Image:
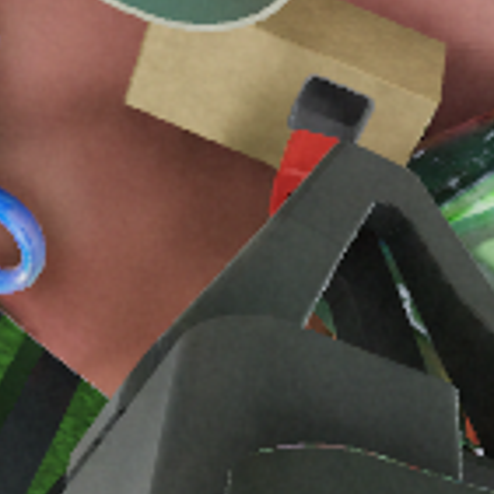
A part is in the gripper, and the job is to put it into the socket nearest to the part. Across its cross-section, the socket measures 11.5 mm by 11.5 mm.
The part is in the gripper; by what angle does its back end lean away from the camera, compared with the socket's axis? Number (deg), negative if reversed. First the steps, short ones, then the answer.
If it were straight, the part would be seen about 37° from end-on
It's seen about 36° from end-on
Its back end leans 37 - 36 = 1° nearer to the camera, so its leading end points further from the camera
Final answer: -1

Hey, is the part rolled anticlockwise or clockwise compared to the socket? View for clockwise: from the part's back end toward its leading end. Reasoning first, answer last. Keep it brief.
Across its leading end, its midline runs from (286, 151) to (351, 168)
Matched to the socket, that would run from (288, 147) to (349, 172)
So it's rolled about 10° anticlockwise
Final answer: Anticlockwise

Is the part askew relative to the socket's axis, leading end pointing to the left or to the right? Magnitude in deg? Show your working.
Leading end at (319, 159)
10 mm back along its center line: (308, 196)
If it were straight, that would be at (307, 197)
The difference has a component of 0.1 px to the right
At about 6.5 px/mm, that's 0.1 / 6.5 = 0.0 mm
Its back end leans asin(0.0 / 10) = 0° that way
Final answer: 0°

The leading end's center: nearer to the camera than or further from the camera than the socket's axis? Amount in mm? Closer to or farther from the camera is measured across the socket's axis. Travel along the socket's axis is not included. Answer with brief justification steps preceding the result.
Leading end at (319, 159), socket at (330, 114)
Gap along the axis ≈ 8.0 mm
Pushed straight in, it lands at (327, 133)
Its miss has a component of 18.9 px further from the camera
Scale that way ≈ 4.88 px/mm
Offset = 18.9 / 4.88 = 3.9 mm
Final answer: 3.9 mm further
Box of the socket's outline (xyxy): [287, 74, 374, 152]
